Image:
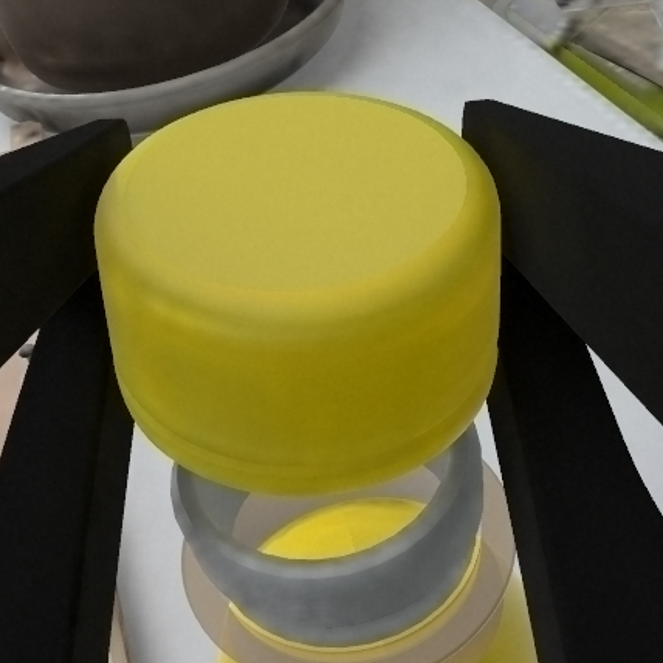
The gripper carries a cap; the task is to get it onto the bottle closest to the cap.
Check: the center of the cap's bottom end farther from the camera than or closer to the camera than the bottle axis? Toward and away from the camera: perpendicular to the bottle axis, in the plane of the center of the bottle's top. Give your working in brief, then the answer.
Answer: Lower end at (306, 353), bottle at (319, 451)
Gap along the axis ≈ 7.3 mm
Pushed straight on, it lands at (320, 406)
Its miss has a component of 43.4 px farther from the camera
Scale that way ≈ 8.81 px/mm
Offset = 43.4 / 8.81 = 4.9 mm
=> Farther

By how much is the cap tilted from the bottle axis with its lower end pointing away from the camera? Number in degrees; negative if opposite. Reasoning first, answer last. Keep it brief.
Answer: Lower end at (306, 353)
10 mm back along its center line: (300, 263)
If it were straight, that would be at (285, 267)
The difference has a component of 1.8 px farther from the camera
At about 8.55 px/mm, that's 1.8 / 8.55 = 0.2 mm
Its top leans asin(0.2 / 10) = 1° that way, so its lower end points closer to the camera
=> -1

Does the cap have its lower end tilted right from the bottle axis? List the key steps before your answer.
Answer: Lower end at (306, 353)
10 mm back along its center line: (300, 263)
If it were straight, that would be at (285, 267)
The difference has a component of 16.0 px right
At about 13.09 px/mm, that's 16.0 / 13.09 = 1.2 mm
Its top leans asin(1.2 / 10) = 7° that way, so its lower end points left
=> No
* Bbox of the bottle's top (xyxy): [172, 343, 471, 580]
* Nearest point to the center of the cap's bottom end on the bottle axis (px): (305, 399)
